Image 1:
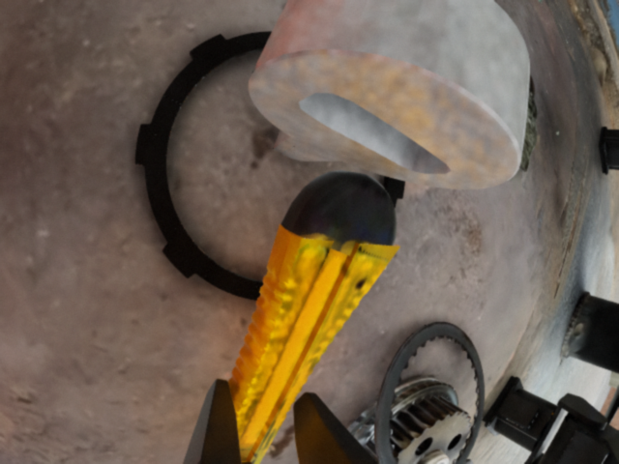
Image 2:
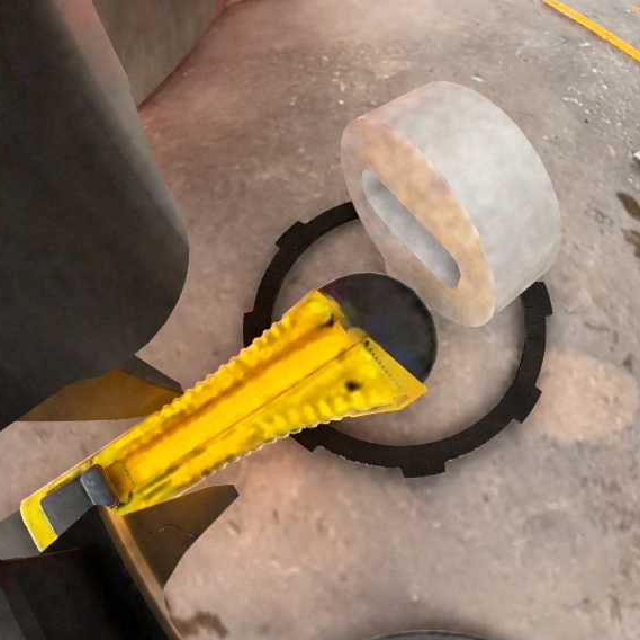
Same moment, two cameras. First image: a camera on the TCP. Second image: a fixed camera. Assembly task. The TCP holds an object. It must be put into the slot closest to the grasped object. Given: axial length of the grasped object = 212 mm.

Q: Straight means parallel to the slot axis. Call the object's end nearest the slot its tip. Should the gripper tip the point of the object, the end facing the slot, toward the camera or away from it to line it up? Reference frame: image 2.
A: Away from it
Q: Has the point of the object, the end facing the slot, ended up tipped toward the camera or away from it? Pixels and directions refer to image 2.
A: Toward the camera
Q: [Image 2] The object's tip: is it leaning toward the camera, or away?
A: toward
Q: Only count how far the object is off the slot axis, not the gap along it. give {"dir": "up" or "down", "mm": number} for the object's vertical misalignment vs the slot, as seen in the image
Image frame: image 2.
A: {"dir": "down", "mm": 20.4}
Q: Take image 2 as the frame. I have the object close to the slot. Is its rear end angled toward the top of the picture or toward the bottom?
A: Top
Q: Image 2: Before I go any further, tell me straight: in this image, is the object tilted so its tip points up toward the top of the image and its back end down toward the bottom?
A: No
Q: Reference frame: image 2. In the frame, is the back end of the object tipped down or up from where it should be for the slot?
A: up
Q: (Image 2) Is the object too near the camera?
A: No
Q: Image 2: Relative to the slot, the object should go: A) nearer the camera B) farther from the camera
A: A
